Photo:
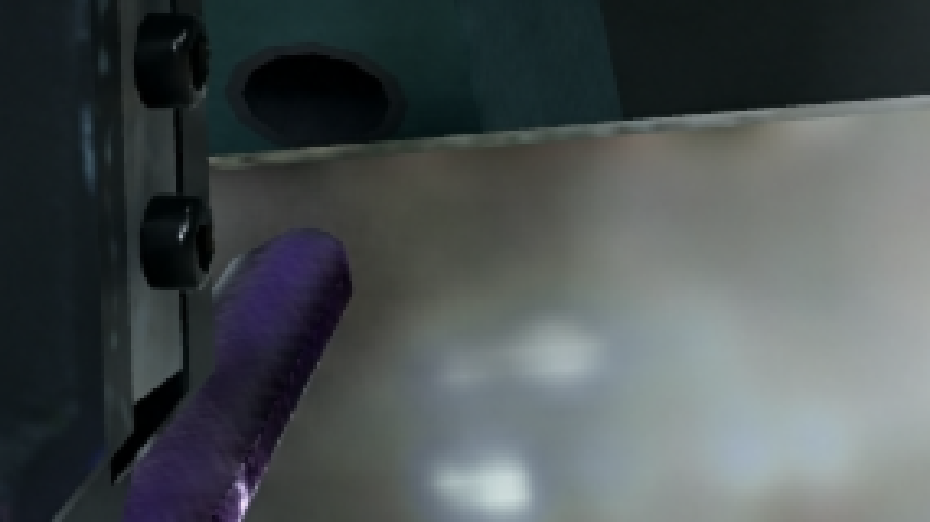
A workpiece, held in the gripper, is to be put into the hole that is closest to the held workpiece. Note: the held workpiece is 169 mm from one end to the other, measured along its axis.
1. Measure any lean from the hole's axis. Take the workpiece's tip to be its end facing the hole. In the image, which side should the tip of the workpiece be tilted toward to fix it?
Left
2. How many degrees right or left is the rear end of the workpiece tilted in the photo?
5° left.
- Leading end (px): x=314, y=242
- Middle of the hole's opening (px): x=316, y=98
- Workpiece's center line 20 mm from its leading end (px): x=229, y=388
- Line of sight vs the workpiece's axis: 33 degrees
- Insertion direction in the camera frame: [0.18, -0.43, 0.88]
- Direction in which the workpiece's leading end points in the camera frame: [0.27, -0.40, 0.87]
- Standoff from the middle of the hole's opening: 18.9 mm
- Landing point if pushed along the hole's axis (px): x=365, y=106
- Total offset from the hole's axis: 3.5 mm
